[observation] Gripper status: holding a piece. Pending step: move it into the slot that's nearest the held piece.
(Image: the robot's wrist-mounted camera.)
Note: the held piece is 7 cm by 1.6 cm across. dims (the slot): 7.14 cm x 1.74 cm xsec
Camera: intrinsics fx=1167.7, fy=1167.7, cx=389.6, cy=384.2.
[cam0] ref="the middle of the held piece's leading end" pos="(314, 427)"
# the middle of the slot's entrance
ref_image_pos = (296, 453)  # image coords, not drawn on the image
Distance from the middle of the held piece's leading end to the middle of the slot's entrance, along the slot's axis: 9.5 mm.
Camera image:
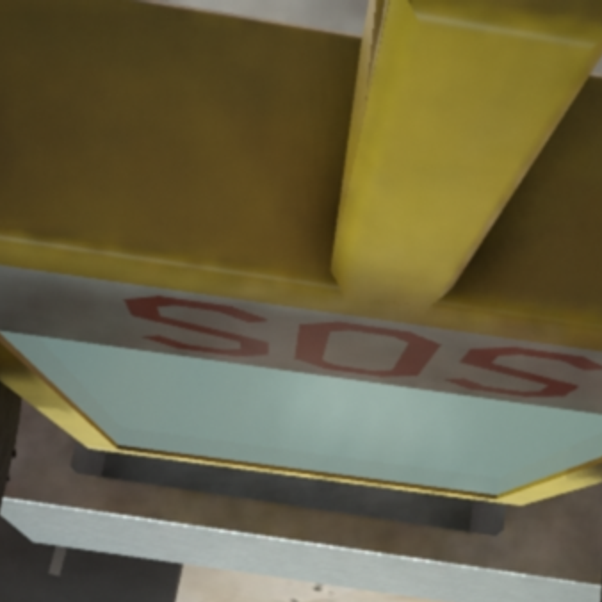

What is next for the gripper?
Swing the piece's back end 6.3° toward the top of the picture, pivoting on its leading end. Shift the piece 2.4 mm to the left and 2.1 mm toward the bottom of the picture. Then guide it straight in.
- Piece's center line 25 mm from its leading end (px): (322, 404)
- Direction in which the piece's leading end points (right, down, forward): [-0.11, 0.16, 0.98]
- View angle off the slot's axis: 12.7°
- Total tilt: 6.4°
